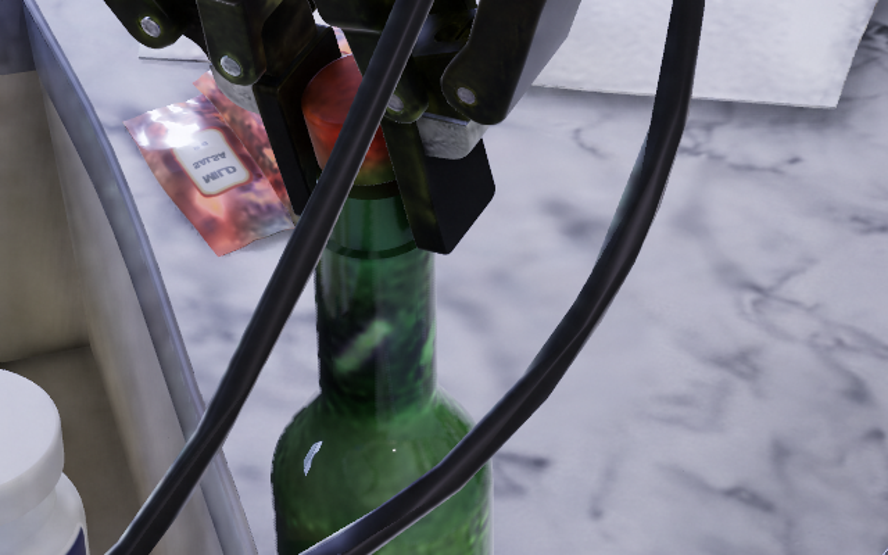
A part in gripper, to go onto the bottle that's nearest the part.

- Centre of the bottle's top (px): [371, 167]
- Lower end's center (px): [378, 144]
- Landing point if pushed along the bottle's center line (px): [379, 161]
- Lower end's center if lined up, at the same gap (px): [370, 150]
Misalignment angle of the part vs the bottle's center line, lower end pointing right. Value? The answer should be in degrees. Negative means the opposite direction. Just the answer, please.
+11
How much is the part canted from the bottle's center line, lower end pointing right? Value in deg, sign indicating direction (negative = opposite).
+11
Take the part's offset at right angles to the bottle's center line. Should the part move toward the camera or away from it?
toward
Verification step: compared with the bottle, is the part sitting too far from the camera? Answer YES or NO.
YES
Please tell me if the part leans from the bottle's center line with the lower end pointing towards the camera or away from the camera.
Away
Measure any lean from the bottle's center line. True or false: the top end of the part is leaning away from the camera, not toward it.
False
